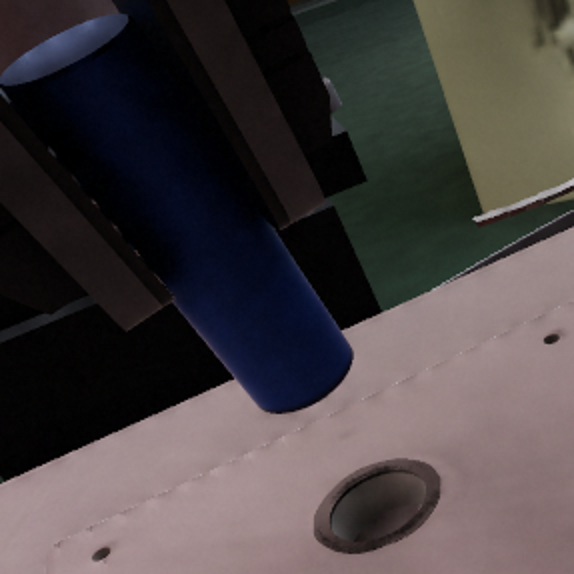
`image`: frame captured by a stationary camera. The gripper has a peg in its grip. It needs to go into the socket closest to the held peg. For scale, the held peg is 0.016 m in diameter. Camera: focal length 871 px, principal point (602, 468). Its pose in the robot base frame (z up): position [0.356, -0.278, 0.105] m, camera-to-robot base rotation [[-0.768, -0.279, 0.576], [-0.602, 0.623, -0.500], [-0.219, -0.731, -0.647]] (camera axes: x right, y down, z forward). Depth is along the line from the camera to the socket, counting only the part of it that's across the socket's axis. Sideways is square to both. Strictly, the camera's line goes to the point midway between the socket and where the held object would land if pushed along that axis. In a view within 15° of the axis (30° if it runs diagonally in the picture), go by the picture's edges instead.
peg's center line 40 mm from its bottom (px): (123, 128)
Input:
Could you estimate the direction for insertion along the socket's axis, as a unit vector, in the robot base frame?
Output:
[0.00, 0.00, -1.00]
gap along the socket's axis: 27 mm
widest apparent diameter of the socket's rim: 104 px
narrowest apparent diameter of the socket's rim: 60 px
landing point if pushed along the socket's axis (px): (375, 503)
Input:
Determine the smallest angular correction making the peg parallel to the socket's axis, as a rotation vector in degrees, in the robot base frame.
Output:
[8, 1, 0]
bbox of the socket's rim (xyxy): [330, 469, 426, 541]
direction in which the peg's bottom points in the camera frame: [0.28, 0.64, 0.72]
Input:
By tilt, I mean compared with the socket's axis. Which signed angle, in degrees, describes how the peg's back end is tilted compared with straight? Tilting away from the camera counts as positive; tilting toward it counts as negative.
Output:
-4°
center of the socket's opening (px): (377, 504)
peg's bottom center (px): (305, 376)
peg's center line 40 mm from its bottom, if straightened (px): (156, 106)
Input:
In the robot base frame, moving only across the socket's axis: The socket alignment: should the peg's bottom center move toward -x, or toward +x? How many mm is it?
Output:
0 mm
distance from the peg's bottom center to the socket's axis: 0 mm
